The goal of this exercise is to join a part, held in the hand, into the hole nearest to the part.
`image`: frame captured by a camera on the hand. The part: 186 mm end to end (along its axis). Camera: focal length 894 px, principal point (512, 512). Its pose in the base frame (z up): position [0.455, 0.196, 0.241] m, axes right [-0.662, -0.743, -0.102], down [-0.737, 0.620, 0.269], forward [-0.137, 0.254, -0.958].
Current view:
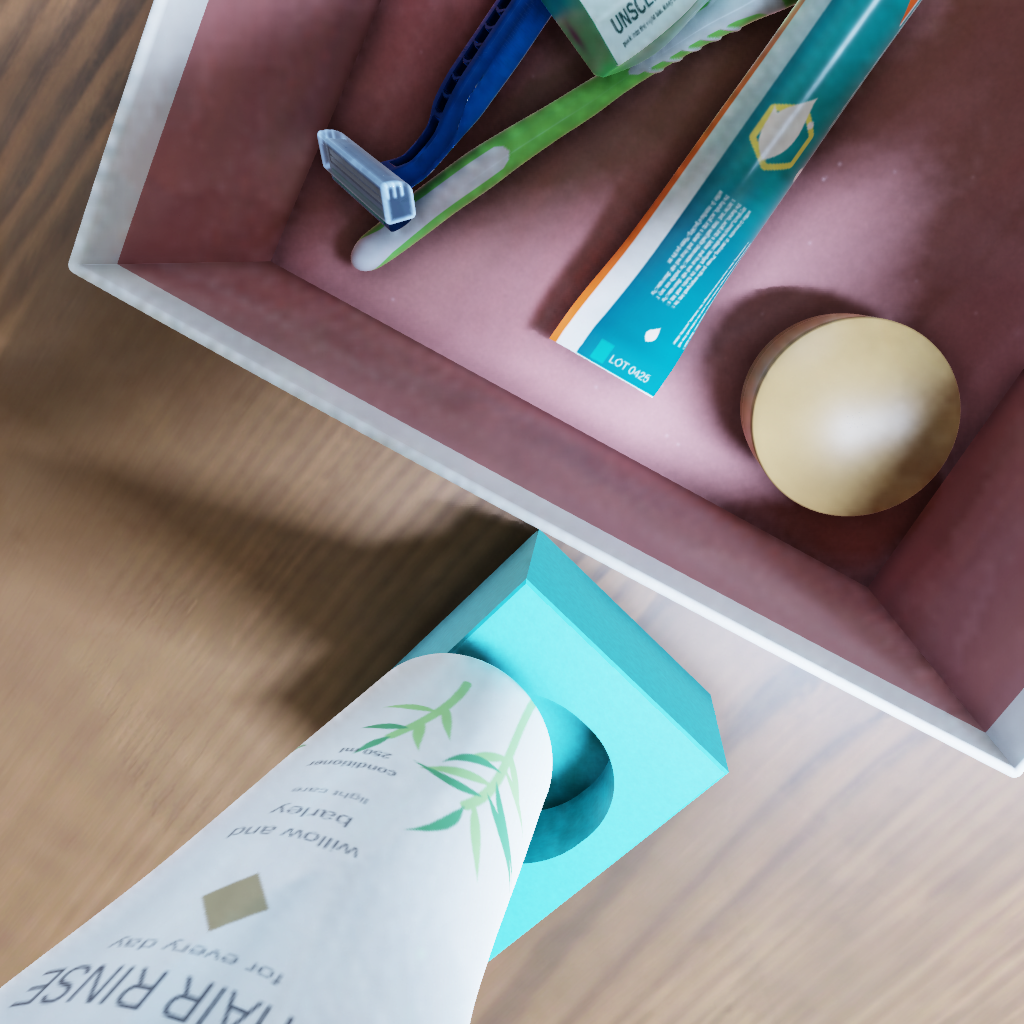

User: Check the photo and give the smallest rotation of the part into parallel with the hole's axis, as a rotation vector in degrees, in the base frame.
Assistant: [2, -11, 0]

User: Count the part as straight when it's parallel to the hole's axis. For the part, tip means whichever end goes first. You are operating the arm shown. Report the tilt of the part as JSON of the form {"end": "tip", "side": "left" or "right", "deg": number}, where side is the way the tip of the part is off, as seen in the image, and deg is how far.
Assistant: {"end": "tip", "side": "right", "deg": 10}

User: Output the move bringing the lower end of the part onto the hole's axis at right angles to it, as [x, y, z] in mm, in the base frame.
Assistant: [-18.3, -0.2, 0.0]

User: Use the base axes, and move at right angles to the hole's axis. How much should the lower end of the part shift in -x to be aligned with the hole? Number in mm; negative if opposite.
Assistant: 18.3

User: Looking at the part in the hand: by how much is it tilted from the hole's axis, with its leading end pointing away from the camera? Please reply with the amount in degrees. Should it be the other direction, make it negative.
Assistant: 5

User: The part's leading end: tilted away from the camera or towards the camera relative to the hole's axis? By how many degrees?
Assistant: 5° away

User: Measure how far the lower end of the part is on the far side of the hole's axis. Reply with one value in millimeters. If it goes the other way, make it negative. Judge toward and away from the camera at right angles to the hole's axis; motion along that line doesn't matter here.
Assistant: -10.5
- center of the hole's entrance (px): (510, 779)
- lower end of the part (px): (454, 748)
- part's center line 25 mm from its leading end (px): (418, 795)
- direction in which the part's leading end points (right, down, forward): [0.25, -0.15, 0.96]
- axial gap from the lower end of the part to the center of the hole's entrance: 9.5 mm
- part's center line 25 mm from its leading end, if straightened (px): (435, 809)
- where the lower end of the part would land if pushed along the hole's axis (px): (461, 729)
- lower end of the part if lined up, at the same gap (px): (506, 801)
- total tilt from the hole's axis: 11°
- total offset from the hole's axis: 18.3 mm
